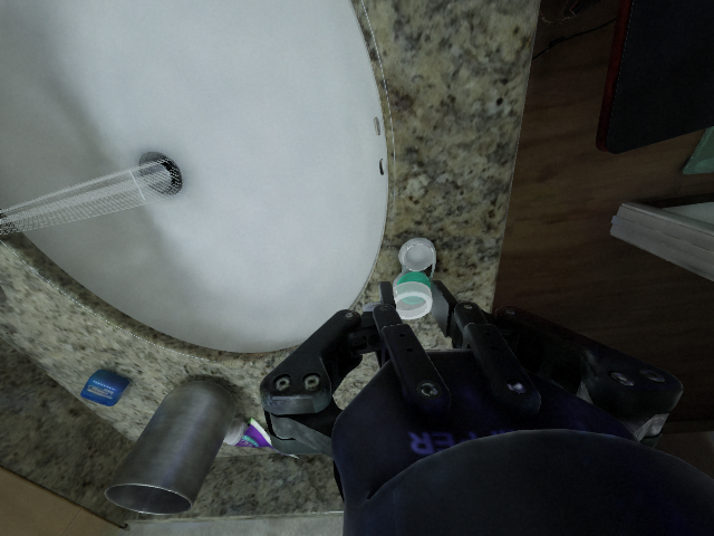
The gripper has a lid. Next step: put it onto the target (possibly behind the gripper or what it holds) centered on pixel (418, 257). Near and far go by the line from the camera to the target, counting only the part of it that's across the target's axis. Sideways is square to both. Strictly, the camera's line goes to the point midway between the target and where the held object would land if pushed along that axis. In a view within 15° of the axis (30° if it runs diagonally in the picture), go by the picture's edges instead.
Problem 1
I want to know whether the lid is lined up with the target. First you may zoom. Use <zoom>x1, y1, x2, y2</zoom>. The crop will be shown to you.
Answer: <zoom>340, 200, 460, 320</zoom>
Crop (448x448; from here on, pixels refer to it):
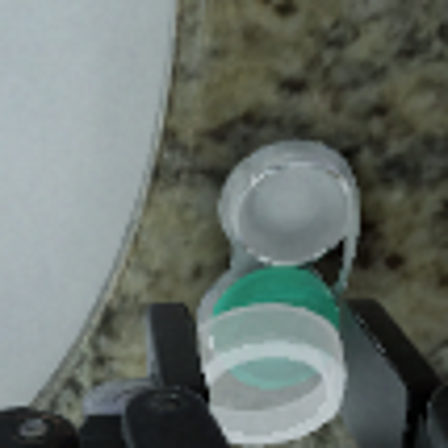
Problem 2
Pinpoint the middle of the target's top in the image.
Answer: x=293, y=215
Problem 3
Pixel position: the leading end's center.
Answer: x=257, y=361
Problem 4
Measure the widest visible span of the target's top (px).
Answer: 123 px
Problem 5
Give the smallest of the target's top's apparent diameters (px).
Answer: 101 px
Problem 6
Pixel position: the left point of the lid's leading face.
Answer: x=178, y=382
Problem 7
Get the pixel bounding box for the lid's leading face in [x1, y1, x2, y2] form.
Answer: [174, 303, 342, 413]
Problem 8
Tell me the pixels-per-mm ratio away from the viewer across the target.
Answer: 3.7
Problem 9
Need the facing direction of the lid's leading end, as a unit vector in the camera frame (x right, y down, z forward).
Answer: [0.00, -0.66, 0.75]
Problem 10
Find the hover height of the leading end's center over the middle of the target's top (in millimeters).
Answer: 43.9 mm
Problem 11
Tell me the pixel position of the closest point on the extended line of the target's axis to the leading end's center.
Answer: x=342, y=327
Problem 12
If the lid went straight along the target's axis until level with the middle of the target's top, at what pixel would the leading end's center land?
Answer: x=224, y=246
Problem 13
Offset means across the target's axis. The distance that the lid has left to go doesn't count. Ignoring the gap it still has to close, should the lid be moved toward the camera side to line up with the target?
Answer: Yes
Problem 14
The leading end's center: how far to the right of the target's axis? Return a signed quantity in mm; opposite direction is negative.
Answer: -16.9
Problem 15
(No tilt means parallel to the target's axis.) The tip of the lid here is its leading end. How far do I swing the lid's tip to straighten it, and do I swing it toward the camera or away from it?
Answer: 10°, away from the camera
